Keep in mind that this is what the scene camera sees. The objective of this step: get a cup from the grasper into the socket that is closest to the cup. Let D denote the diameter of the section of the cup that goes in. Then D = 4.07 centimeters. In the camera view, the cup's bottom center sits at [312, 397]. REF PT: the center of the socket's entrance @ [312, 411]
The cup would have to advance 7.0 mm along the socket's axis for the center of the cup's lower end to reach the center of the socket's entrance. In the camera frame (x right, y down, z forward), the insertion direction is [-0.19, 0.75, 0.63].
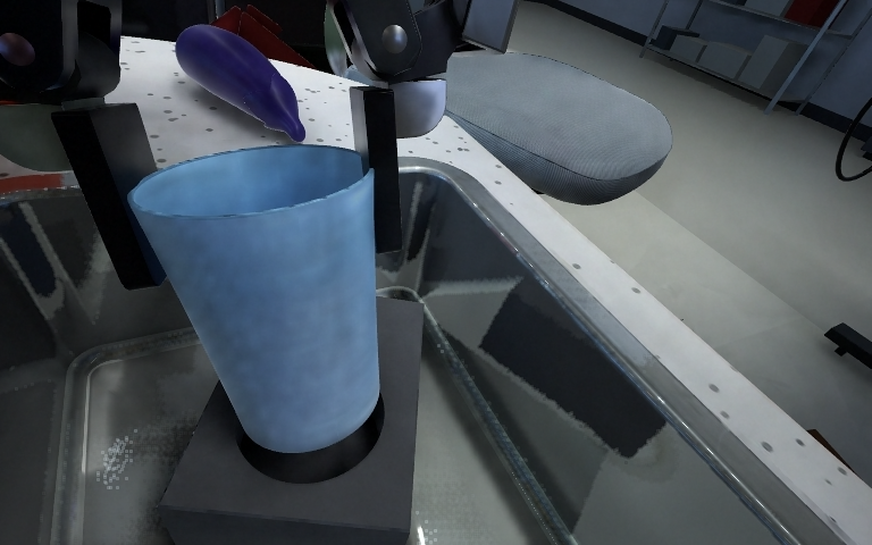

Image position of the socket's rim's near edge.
[311, 484]

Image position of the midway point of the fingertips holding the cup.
[279, 261]

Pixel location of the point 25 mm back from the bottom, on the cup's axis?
[296, 329]

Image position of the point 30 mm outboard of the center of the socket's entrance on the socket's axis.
[313, 346]

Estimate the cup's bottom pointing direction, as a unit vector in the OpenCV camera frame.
[0.03, 0.86, 0.51]

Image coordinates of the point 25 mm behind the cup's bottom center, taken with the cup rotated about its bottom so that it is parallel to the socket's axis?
[313, 341]

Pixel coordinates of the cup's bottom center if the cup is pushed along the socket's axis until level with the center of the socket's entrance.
[312, 411]

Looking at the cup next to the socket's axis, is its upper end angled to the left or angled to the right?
Left

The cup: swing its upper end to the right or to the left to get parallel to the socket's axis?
Right

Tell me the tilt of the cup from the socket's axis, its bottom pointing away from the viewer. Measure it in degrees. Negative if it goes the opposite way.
-12

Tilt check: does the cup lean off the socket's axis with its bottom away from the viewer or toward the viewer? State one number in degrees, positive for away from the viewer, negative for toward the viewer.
-12
